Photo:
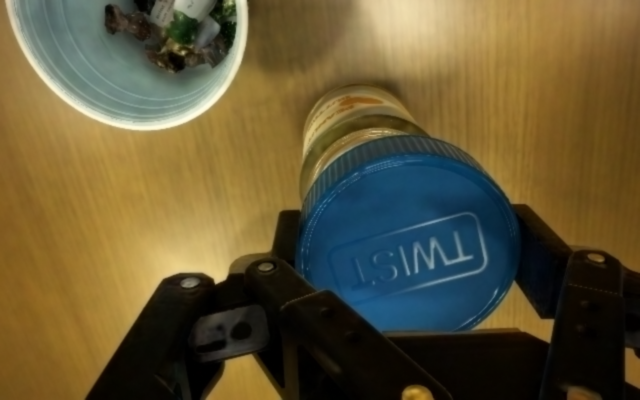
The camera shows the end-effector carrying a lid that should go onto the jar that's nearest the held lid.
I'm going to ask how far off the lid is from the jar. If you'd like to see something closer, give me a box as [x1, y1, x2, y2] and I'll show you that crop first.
[240, 60, 560, 380]
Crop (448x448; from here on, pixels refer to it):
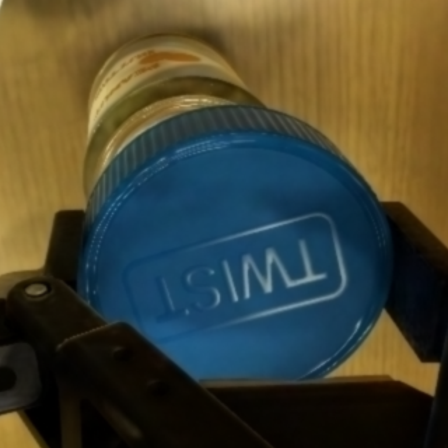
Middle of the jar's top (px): [194, 205]
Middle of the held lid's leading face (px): [223, 243]
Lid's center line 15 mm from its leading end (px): [232, 272]
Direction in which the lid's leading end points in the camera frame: [0.01, -0.38, 0.92]
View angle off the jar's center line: 25°
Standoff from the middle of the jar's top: 0.0489 m
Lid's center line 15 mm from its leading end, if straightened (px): [233, 272]
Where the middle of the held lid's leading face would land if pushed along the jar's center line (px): [198, 174]
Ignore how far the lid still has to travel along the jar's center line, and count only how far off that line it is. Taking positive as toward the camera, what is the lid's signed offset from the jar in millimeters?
+9.9 mm
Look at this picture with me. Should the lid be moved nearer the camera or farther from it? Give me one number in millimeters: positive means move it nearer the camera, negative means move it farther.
-9.9 mm
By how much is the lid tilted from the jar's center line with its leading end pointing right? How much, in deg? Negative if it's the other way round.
1
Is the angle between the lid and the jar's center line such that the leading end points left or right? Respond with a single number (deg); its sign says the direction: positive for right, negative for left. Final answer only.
1
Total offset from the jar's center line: 0.0108 m
